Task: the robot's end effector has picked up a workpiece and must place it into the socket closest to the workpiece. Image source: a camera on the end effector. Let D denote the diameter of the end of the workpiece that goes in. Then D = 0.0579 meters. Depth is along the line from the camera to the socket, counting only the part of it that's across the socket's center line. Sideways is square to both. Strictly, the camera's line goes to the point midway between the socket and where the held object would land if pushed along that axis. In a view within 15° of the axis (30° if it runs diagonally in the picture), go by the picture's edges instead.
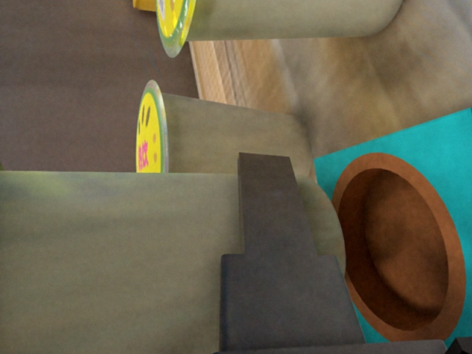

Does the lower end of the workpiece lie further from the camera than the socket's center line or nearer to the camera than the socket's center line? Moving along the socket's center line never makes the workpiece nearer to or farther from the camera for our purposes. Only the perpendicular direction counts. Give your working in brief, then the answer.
Leading end at x=310, y=237, socket at x=383, y=245
Gap along the axis ≈ 17.5 mm
Pushed straight in, it lands at x=342, y=230
Its miss has a component of 34.7 px further from the camera
Scale that way ≈ 1.43 px/mm
Offset = 34.7 / 1.43 = 24.3 mm
Final answer: further
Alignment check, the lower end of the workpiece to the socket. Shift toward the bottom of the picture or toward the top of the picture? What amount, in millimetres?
9.6 mm down
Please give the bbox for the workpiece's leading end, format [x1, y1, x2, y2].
[281, 175, 347, 305]
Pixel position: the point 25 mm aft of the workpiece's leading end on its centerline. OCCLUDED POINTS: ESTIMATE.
x=255, y=251
